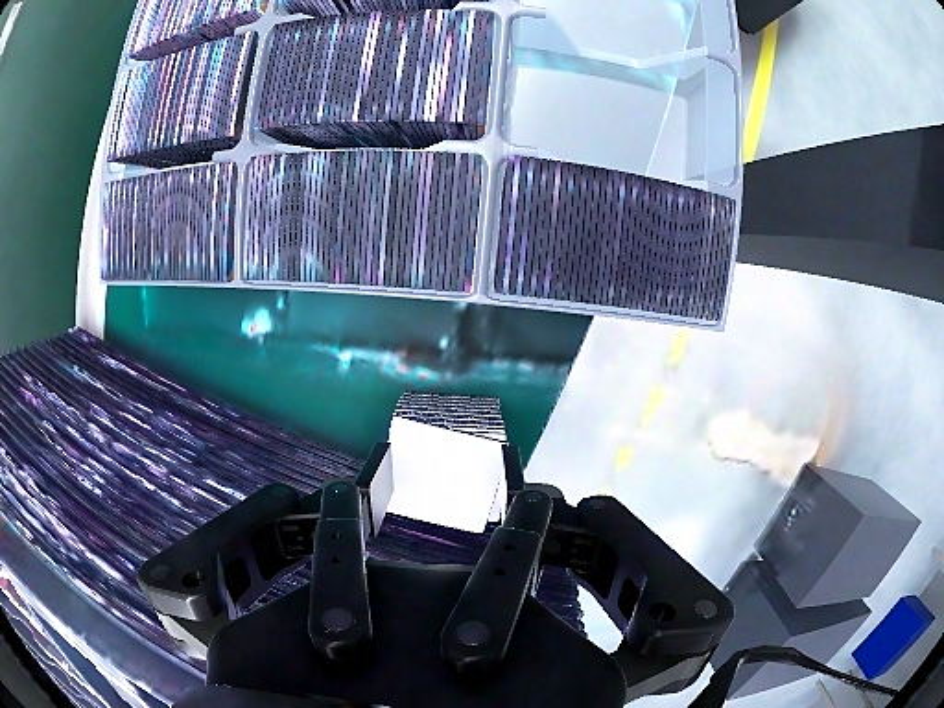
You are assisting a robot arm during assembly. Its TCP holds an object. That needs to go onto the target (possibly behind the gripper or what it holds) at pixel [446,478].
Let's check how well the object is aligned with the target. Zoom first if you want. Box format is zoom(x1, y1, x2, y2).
zoom(300, 360, 500, 560)
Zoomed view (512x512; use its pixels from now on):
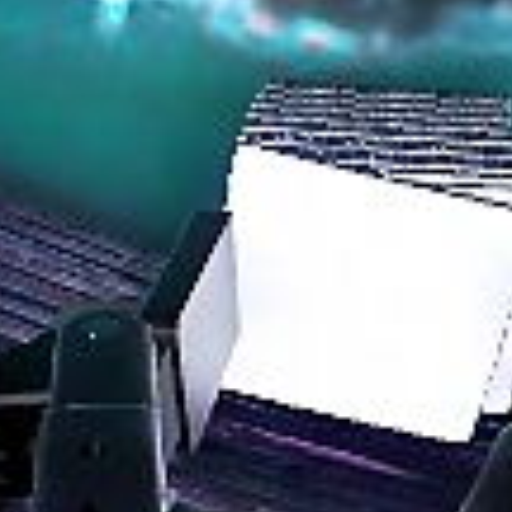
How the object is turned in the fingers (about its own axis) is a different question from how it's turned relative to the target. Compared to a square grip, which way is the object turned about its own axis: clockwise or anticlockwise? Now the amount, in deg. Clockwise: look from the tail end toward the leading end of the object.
clockwise, 13°
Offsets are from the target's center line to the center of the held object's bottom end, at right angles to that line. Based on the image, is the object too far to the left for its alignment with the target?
Yes
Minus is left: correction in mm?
2.5 mm
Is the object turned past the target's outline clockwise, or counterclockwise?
clockwise
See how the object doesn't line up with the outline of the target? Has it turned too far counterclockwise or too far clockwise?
clockwise
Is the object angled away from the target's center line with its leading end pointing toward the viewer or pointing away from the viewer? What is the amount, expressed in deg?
away, 5°
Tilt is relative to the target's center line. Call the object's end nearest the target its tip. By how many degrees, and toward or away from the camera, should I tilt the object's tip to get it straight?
5 degrees, toward the camera.
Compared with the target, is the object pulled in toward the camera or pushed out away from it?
Pulled in
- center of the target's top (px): (375, 303)
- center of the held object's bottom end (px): (360, 299)
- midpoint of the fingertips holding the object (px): (376, 265)
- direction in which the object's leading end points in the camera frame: [0.02, -0.19, 0.98]
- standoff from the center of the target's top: 4.3 mm
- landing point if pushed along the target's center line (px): (363, 285)
